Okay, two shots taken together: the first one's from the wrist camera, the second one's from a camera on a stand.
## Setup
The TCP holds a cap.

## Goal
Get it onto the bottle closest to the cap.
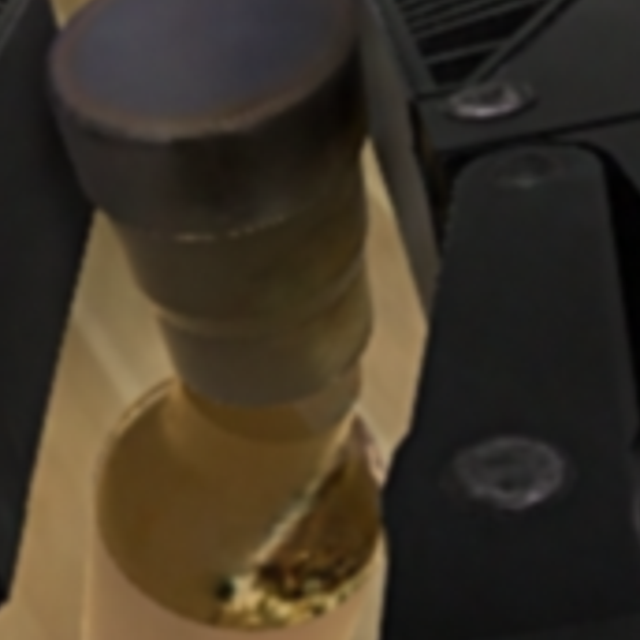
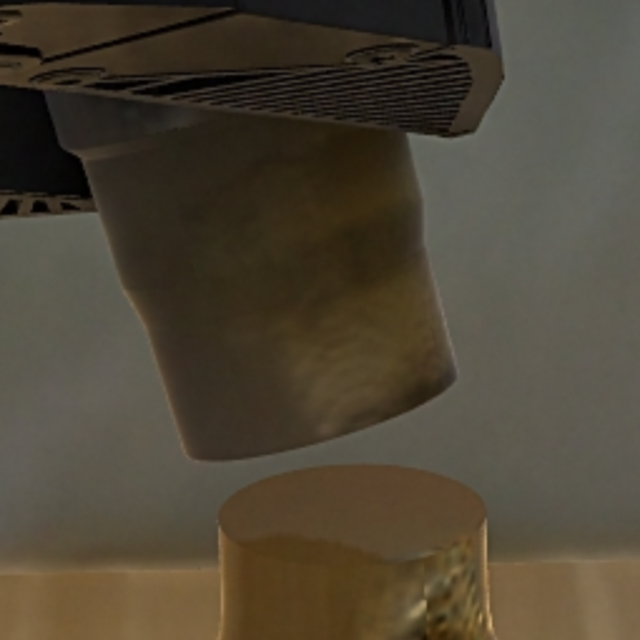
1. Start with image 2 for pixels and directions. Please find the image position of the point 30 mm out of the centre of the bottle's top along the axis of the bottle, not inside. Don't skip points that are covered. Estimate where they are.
(342, 210)
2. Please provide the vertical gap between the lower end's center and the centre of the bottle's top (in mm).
10.3 mm
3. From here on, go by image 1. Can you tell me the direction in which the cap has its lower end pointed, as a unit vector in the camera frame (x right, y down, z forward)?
[0.18, 0.72, 0.67]
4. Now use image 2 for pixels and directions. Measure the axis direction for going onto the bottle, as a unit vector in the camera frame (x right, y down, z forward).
[0.05, 0.95, 0.32]
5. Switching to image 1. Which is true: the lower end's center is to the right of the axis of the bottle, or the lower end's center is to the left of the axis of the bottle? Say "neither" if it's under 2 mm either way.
neither
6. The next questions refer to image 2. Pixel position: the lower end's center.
(322, 415)
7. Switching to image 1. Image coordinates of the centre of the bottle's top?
(270, 366)
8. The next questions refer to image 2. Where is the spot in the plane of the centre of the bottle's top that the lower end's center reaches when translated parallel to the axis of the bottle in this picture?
(325, 518)
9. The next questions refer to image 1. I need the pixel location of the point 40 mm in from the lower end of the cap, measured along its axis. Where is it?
(202, 70)
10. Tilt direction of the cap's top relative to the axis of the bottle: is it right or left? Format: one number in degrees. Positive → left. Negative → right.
18.0
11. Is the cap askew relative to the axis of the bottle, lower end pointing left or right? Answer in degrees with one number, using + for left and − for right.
-18.0
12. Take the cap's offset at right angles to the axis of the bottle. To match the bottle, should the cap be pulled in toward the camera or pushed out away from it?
Pushed out
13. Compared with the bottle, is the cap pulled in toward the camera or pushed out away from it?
Pulled in
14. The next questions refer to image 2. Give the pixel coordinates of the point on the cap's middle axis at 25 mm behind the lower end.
(244, 159)
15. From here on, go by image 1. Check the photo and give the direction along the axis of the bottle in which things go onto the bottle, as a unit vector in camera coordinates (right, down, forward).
[-0.14, 0.71, 0.69]
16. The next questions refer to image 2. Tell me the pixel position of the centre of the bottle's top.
(351, 513)
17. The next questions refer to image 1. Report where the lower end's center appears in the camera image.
(269, 326)
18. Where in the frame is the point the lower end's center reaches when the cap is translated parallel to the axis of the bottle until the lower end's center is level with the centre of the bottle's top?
(258, 377)
